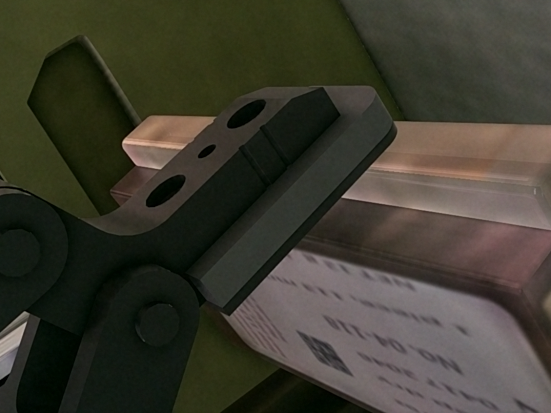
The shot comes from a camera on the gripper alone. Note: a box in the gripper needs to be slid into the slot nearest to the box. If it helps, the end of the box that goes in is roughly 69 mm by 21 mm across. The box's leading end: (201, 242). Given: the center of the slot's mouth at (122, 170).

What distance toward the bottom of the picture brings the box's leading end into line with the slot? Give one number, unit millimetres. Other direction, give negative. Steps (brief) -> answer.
Leading end at (201, 242), slot at (122, 170)
Gap along the axis ≈ 9.2 mm
Pushed straight in, it lands at (192, 238)
Its miss has a component of 68.9 px toward the bottom of the picture
Scale that way ≈ 3.83 px/mm
Offset = 68.9 / 3.83 = 18.0 mm
Answer: -18.0

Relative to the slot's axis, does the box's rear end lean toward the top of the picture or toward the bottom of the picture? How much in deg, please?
down, 1 deg

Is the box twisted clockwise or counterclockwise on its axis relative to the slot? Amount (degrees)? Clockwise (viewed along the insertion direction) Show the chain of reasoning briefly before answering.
Across its leading end, its midline runs from (172, 272) to (228, 214)
Matched to the slot, that would run from (169, 268) to (231, 218)
So it's rolled about 8° counterclockwise
Answer: counterclockwise, 8 deg

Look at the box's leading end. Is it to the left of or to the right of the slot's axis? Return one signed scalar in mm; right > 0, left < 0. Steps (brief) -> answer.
Leading end at (201, 242), slot at (122, 170)
Gap along the axis ≈ 9.2 mm
Pushed straight in, it lands at (192, 238)
Its miss has a component of 69.9 px right
Scale that way ≈ 3.78 px/mm
Offset = 69.9 / 3.78 = 18.5 mm
Answer: 18.5

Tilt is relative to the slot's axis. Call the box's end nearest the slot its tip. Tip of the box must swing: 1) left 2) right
2
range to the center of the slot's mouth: 19.9 cm
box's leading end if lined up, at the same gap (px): (128, 172)
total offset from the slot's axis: 25.8 mm
